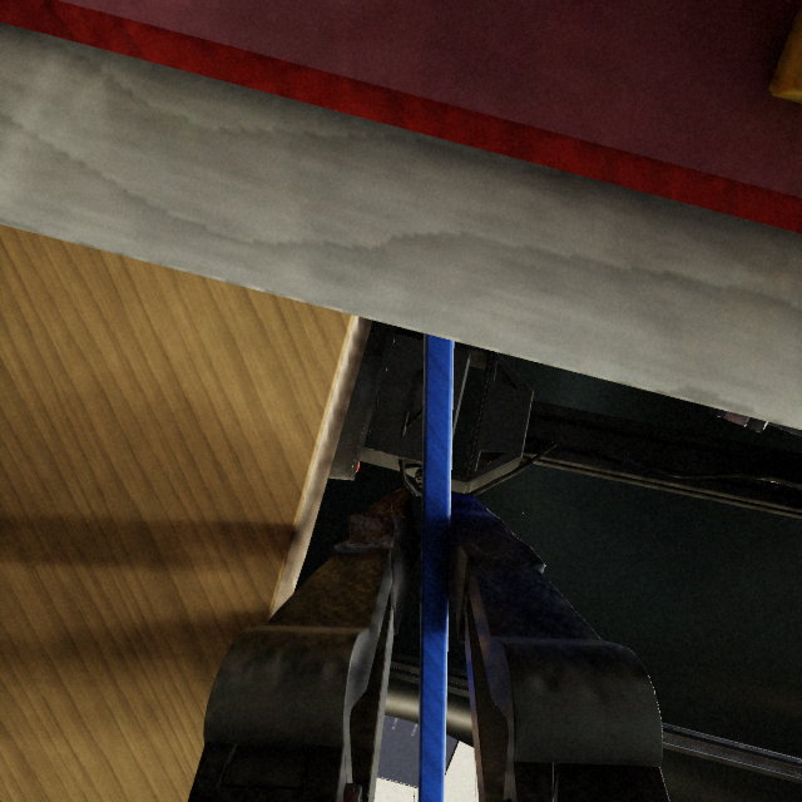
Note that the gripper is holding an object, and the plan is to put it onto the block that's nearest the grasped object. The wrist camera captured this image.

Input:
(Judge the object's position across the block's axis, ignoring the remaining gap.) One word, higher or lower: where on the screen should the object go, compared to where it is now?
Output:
lower

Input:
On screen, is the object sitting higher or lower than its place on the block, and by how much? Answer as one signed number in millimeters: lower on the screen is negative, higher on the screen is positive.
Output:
+17.9 mm

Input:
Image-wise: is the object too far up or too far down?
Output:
Too far up

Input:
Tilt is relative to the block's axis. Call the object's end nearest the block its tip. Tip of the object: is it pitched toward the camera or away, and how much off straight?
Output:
Away, 6°

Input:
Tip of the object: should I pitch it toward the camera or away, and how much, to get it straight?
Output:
Toward, 6°

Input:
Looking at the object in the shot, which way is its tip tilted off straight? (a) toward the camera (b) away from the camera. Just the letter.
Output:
b

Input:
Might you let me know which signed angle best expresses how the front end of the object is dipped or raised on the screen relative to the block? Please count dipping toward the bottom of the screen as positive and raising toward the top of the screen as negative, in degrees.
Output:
+15°
